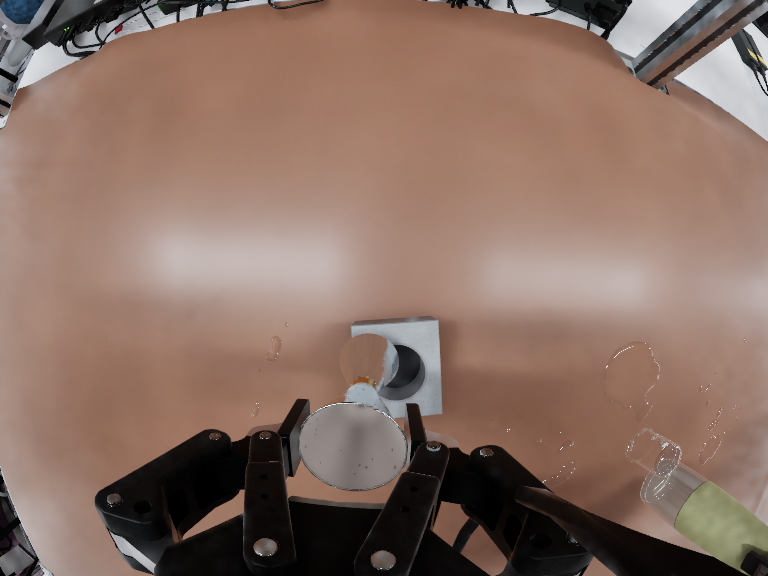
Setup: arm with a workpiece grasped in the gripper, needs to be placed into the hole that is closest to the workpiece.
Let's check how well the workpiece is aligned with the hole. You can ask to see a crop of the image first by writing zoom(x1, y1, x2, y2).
zoom(270, 250, 510, 490)
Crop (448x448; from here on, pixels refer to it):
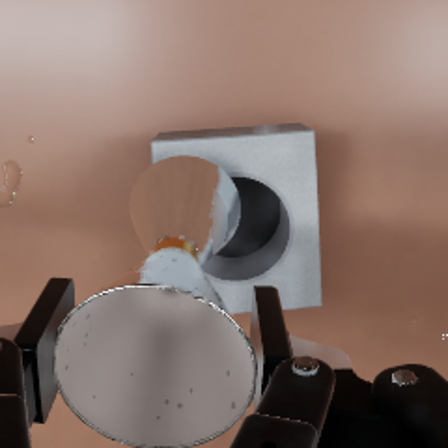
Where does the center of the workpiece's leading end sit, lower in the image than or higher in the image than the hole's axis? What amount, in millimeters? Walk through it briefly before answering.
Leading end at (184, 208), hole at (235, 230)
Gap along the axis ≈ 10.0 mm
Pushed straight in, it lands at (186, 203)
Its miss has a component of 26.2 px toward the top of the picture
Scale that way ≈ 2.33 px/mm
Offset = 26.2 / 2.33 = 11.2 mm
Answer: higher, 11.2 mm
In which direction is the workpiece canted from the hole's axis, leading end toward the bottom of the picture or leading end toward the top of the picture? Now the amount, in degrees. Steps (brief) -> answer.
Leading end at (184, 208)
50 mm back along its center line: (175, 259)
If it were straight, that would be at (178, 241)
The difference has a component of 19.1 px toward the bottom of the picture
At about 2.96 px/mm, that's 19.1 / 2.96 = 6.5 mm
Its rear end leans asin(6.5 / 50) = 7° that way, so its leading end points toward the top of the picture
Answer: up, 7°
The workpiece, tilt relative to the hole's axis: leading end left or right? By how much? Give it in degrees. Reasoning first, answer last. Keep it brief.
Leading end at (184, 208)
50 mm back along its center line: (175, 259)
If it were straight, that would be at (178, 241)
The difference has a component of 3.4 px left
At about 3.12 px/mm, that's 3.4 / 3.12 = 1.1 mm
Its rear end leans asin(1.1 / 50) = 1° that way, so its leading end points right
Answer: right, 1°
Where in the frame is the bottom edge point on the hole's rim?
(235, 281)
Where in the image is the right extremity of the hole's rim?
(290, 229)
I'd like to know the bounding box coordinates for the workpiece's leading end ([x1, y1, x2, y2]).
[130, 155, 240, 259]
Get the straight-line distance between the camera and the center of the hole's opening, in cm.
26.2 cm
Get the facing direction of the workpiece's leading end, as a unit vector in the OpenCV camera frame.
[0.02, -0.12, 0.99]
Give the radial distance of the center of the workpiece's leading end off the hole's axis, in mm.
23.5 mm
